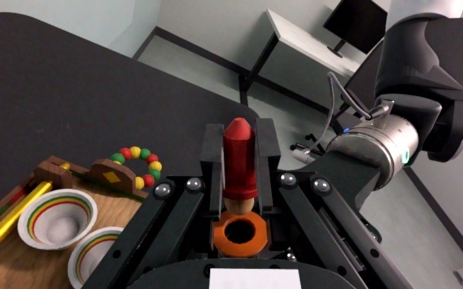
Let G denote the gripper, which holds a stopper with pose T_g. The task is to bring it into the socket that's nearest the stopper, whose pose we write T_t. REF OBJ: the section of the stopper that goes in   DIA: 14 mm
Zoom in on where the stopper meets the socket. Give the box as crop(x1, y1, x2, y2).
crop(160, 70, 340, 250)
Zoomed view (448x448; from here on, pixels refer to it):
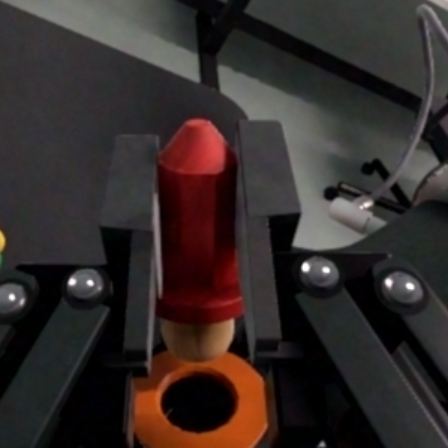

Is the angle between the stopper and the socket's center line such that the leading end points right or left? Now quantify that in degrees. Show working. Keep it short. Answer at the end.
Leading end at (197, 340)
30 mm back along its center line: (197, 207)
If it were straight, that would be at (199, 208)
The difference has a component of 2.3 px left
At about 5.78 px/mm, that's 2.3 / 5.78 = 0.4 mm
Its tail end leans asin(0.4 / 30) = 1° that way, so its leading end points right
So: 1 degree right

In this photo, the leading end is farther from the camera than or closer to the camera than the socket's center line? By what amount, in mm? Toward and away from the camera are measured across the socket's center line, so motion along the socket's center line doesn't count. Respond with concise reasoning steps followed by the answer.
Leading end at (197, 340), socket at (197, 397)
Gap along the axis ≈ 7.1 mm
Pushed straight in, it lands at (196, 366)
Its miss has a component of 30.6 px farther from the camera
Scale that way ≈ 3.96 px/mm
Offset = 30.6 / 3.96 = 7.7 mm
So: 7.7 mm farther

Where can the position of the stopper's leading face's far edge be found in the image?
(197, 318)

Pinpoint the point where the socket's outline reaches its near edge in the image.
(196, 431)

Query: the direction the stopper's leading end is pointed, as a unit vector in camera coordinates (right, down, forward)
[0.01, 0.90, 0.44]

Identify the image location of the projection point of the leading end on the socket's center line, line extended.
(197, 370)
